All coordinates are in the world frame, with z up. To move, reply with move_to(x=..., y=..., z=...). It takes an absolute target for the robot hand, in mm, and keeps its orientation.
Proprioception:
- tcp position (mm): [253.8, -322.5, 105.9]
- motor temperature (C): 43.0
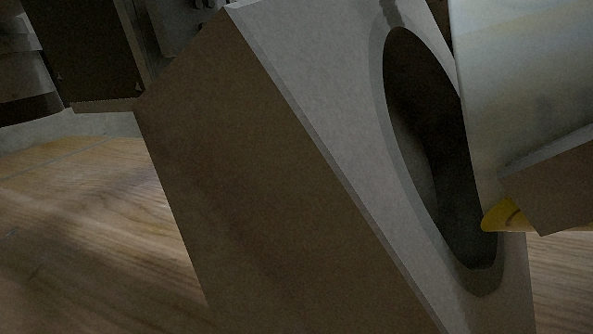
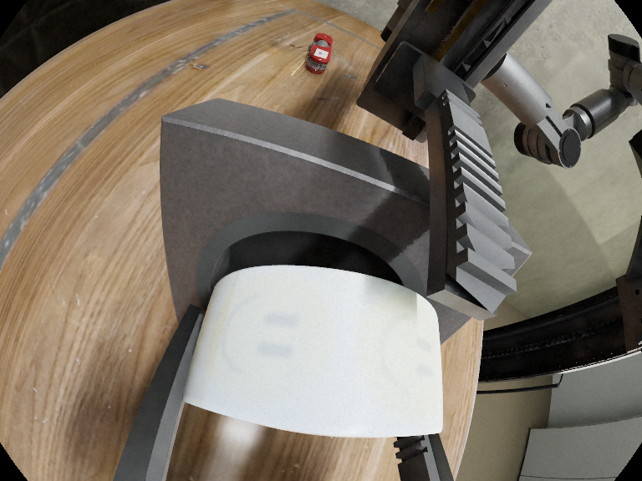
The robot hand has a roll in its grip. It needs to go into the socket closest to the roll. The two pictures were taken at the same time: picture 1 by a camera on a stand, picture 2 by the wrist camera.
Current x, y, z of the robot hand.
[253.8, -322.5, 105.9]
